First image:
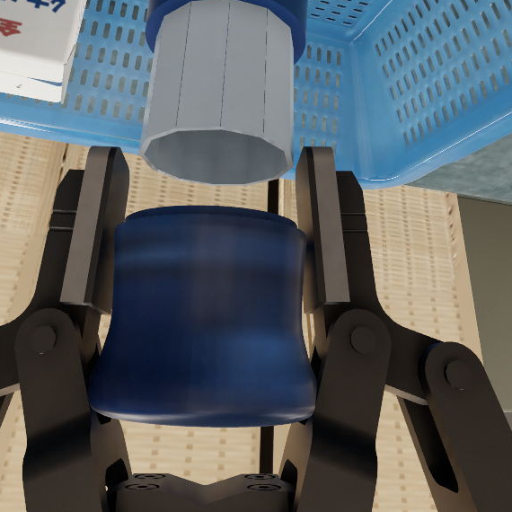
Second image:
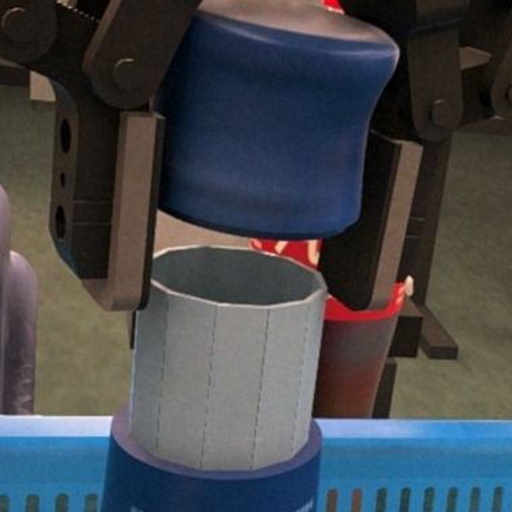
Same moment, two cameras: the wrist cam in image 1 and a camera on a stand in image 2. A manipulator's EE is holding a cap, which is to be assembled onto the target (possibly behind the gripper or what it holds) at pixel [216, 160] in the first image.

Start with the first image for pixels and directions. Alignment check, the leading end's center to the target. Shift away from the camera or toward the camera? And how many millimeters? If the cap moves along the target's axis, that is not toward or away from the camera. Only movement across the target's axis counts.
toward, 2.7 mm
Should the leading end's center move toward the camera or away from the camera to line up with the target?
toward
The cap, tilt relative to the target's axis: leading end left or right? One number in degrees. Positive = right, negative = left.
-2
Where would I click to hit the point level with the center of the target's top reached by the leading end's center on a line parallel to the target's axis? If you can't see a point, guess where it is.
[215, 164]
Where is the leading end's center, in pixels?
[211, 226]
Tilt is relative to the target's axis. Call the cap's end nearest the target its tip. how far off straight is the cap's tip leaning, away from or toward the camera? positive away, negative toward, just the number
-3°
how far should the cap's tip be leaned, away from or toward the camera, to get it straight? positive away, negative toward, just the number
+3°
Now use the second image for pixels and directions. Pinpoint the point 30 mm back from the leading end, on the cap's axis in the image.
[269, 56]
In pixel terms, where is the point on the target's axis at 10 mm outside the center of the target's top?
[239, 228]
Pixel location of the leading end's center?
[246, 204]
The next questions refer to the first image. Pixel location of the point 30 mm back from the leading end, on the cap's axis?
[205, 366]
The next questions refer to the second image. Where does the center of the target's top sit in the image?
[234, 274]
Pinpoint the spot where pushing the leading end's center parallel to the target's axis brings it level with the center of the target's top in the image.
[239, 278]
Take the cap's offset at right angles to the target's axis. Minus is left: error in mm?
1.0 mm
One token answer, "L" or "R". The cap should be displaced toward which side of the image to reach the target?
L
